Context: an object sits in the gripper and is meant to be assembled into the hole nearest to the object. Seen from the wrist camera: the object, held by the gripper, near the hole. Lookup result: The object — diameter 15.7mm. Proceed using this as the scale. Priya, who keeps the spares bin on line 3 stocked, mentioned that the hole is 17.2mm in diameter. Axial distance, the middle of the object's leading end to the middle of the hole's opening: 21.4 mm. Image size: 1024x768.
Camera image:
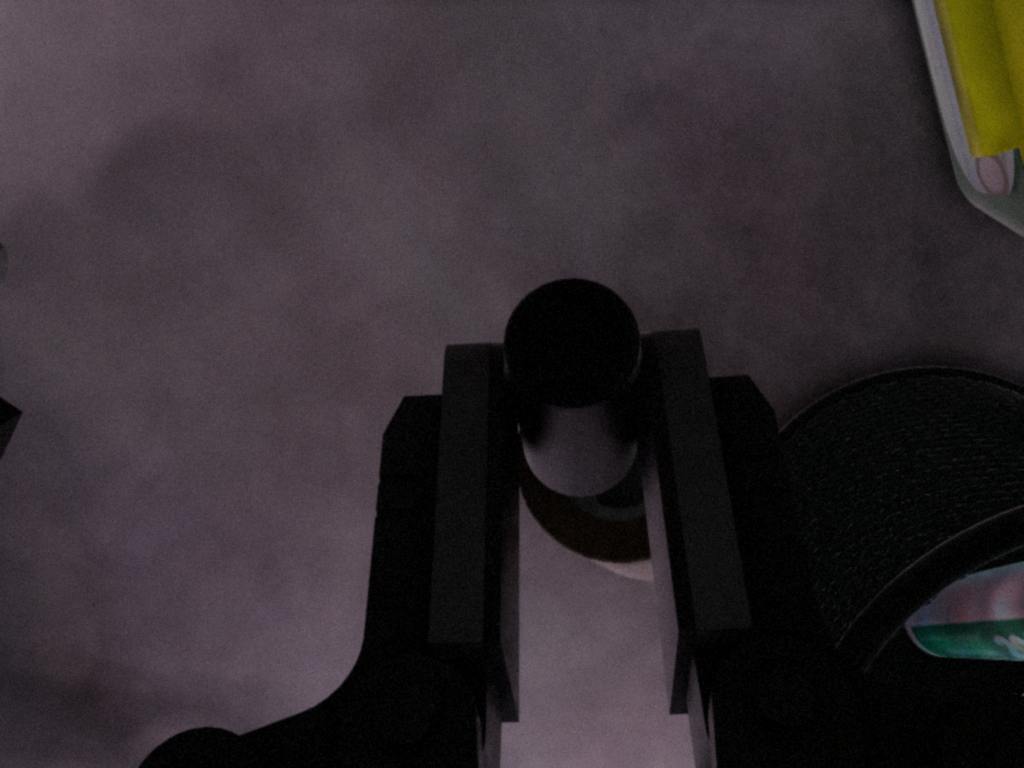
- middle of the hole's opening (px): [619, 453]
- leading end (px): [580, 441]
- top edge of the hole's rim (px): [618, 399]
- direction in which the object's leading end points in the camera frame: [0.08, 0.28, 0.96]
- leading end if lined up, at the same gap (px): [596, 424]
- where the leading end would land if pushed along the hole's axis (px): [605, 467]
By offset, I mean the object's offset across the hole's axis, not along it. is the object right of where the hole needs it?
no
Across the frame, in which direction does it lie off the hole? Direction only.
left
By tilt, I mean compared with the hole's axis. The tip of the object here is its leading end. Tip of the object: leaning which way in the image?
Left
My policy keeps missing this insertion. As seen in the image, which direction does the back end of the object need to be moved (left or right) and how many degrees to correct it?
Left, 9.5 degrees
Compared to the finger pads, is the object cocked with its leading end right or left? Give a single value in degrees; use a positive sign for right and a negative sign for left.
+0.4
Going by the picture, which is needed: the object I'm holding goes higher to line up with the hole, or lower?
higher
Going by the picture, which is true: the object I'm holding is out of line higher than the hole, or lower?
lower
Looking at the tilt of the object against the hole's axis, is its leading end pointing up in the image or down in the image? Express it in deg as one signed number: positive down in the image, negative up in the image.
+1.9
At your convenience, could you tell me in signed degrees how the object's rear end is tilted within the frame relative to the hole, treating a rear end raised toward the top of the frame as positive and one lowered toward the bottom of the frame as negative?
+1.9°
